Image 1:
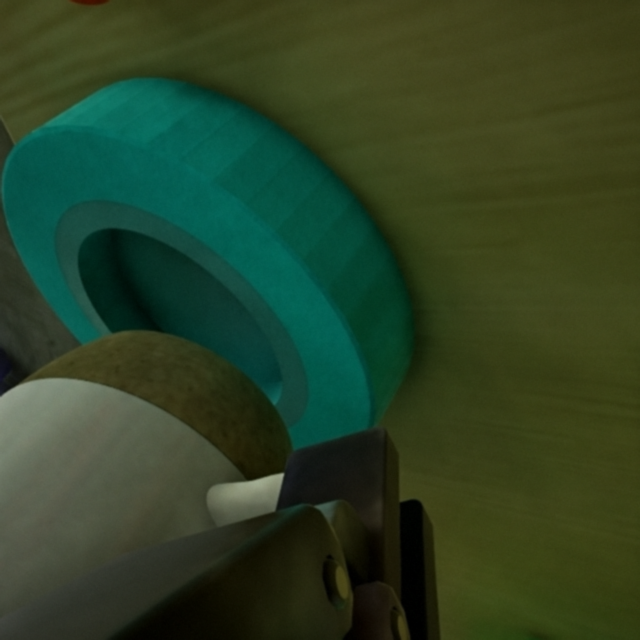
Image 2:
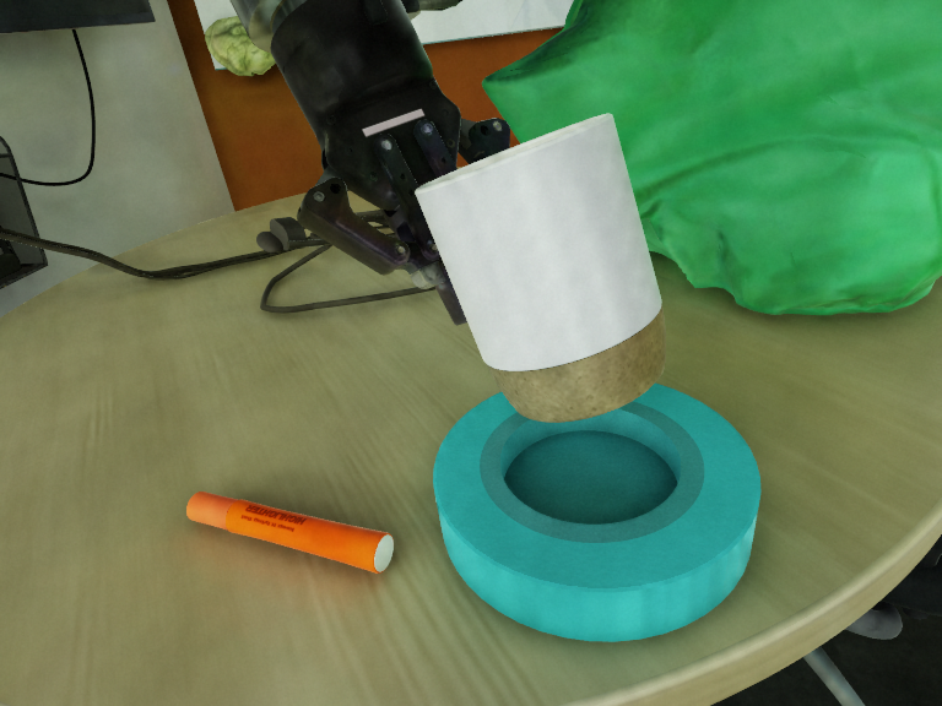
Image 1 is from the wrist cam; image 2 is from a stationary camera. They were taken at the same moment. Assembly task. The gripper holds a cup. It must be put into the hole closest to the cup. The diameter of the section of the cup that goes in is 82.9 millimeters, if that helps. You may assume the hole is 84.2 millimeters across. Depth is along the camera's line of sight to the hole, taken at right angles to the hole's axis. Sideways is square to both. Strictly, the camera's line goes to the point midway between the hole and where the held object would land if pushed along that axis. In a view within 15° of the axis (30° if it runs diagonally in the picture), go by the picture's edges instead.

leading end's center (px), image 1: (182, 428)
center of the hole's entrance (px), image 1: (176, 331)
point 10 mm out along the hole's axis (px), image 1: (158, 351)
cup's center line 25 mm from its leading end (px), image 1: (139, 488)
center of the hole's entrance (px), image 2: (587, 457)
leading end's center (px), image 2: (587, 382)
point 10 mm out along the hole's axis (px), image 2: (587, 441)
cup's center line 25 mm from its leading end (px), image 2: (572, 336)
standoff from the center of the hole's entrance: 27.6 mm
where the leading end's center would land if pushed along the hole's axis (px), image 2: (588, 427)
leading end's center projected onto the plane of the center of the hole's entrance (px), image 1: (232, 365)
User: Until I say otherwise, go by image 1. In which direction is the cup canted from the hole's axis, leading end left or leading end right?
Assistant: left
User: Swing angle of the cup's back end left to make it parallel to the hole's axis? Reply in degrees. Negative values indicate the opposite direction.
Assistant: 2
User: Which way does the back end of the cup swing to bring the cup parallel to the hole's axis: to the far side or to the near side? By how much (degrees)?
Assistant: 17 degrees to the far side
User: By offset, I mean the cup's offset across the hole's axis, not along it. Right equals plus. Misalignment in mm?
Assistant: 22.0 mm
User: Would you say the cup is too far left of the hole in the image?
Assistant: No
